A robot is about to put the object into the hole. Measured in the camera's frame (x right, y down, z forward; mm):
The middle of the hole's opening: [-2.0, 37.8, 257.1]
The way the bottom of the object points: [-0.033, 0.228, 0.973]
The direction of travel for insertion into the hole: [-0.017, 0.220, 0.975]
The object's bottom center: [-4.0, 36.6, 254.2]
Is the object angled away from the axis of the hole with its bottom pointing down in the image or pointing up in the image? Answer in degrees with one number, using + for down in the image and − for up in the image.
0
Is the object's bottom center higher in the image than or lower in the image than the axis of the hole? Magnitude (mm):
higher, 1 mm
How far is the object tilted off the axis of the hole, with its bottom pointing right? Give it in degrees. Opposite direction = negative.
-1
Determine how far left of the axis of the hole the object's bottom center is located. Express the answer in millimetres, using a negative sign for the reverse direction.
2
